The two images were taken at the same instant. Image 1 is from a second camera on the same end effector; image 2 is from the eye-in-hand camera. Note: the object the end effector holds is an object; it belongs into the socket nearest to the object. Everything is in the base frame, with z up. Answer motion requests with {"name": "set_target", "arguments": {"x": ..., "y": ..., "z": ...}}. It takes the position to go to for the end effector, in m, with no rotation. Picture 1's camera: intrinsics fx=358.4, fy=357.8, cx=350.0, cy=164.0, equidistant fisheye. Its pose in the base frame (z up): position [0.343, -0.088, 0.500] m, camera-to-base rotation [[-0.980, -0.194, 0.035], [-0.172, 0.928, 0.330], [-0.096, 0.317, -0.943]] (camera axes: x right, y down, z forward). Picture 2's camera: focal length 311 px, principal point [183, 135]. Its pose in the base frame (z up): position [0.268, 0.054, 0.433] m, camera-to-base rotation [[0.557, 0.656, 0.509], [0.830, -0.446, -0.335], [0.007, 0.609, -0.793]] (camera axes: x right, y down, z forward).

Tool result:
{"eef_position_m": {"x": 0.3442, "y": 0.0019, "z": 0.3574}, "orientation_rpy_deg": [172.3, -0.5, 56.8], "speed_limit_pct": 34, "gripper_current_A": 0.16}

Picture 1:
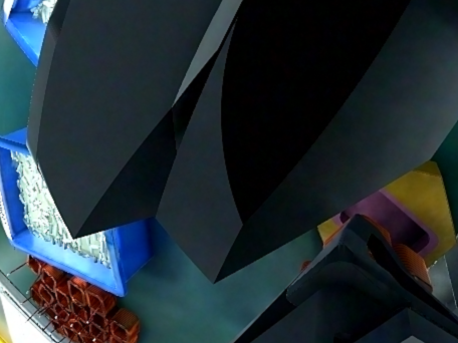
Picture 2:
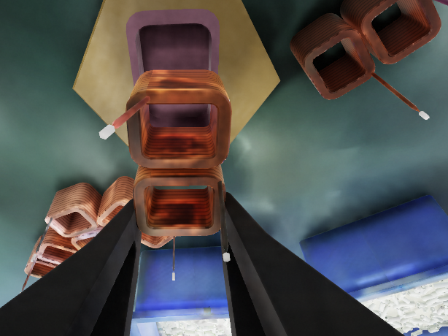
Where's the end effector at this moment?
{"x": 0.3442, "y": 0.0019, "z": 0.3574}
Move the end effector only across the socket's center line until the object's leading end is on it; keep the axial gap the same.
{"name": "set_target", "arguments": {"x": 0.3389, "y": 0.0031, "z": 0.3574}}
